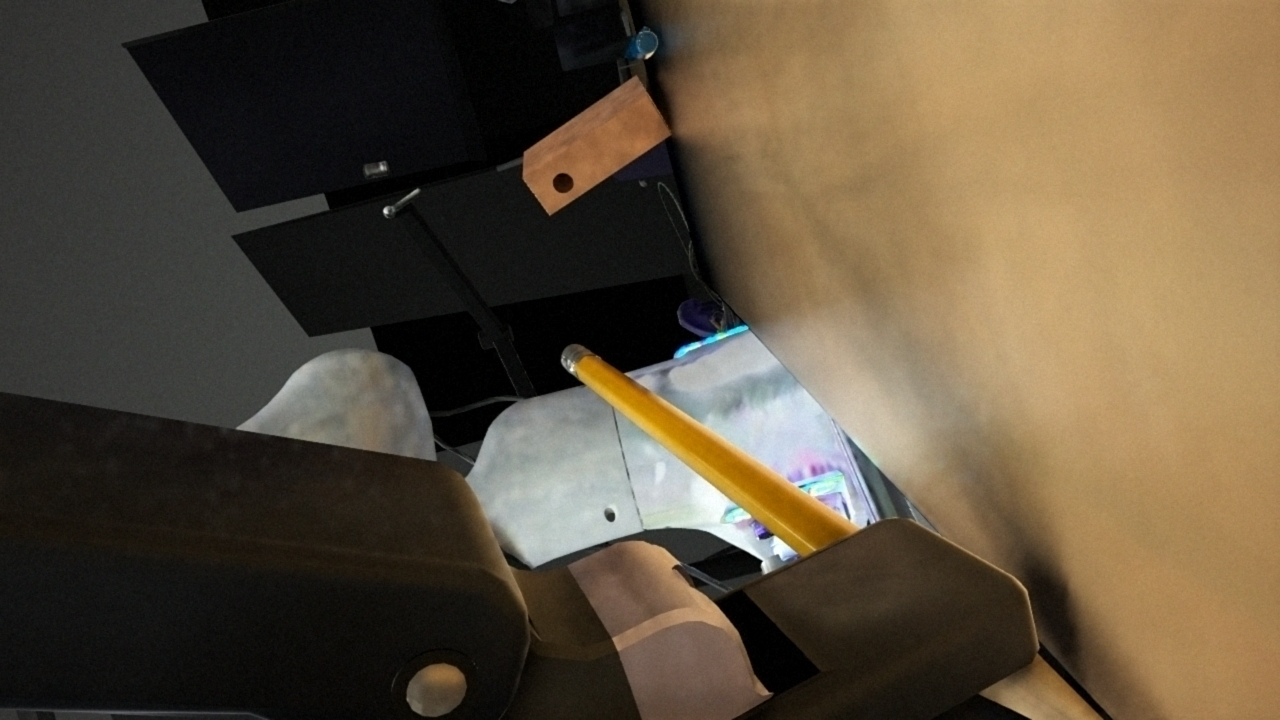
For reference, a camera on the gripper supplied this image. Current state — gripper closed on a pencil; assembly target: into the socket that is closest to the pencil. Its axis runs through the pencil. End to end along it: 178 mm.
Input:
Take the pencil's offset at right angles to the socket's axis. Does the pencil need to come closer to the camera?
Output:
No.
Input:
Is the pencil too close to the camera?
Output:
Yes.
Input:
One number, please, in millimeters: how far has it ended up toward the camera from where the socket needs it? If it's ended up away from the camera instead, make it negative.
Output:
+4.2 mm
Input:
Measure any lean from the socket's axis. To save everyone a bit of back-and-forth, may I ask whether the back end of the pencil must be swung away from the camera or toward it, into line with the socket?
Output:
Away
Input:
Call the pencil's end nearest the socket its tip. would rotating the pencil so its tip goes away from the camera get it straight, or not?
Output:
no
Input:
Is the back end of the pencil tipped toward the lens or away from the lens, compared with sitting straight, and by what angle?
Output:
Toward the lens, 15°
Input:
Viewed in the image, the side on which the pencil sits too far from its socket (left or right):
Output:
Left
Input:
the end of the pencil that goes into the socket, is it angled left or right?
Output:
left
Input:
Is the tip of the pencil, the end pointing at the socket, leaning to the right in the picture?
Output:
No
